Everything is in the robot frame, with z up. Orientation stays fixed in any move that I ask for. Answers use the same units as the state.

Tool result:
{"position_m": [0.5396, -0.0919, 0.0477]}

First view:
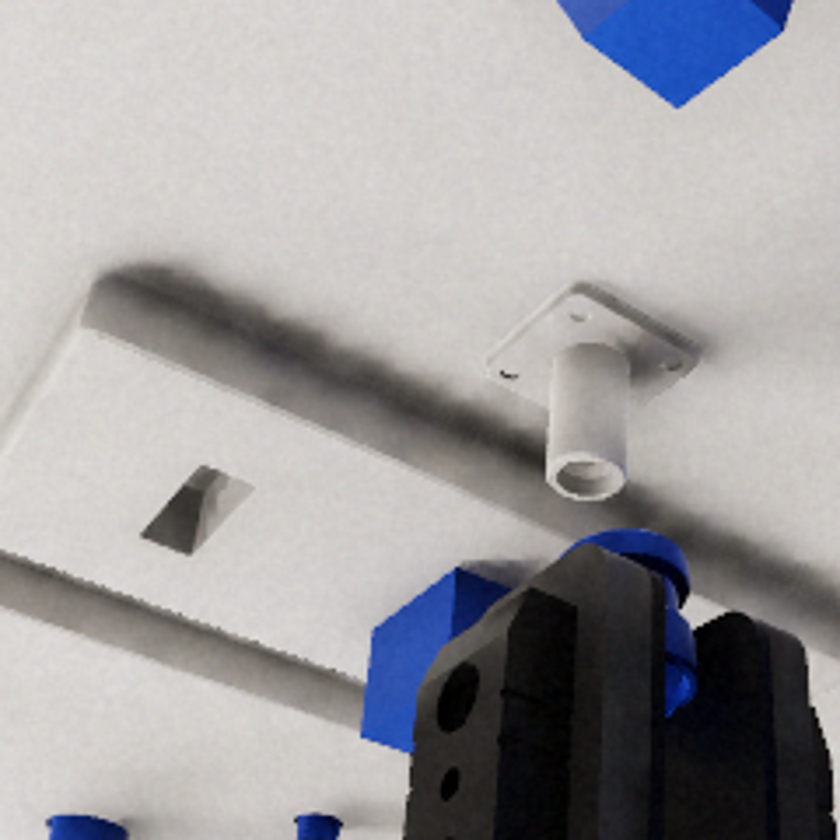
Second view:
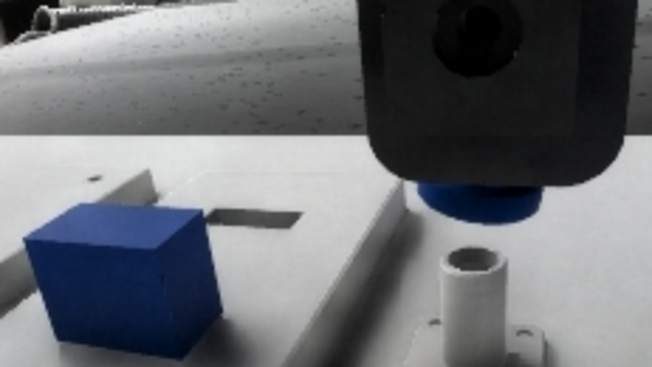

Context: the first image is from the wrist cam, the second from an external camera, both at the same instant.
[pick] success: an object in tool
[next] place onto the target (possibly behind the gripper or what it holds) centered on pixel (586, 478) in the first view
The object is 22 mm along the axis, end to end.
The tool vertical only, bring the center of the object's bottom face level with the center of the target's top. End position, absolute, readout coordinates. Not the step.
[0.5396, -0.0919, 0.0376]
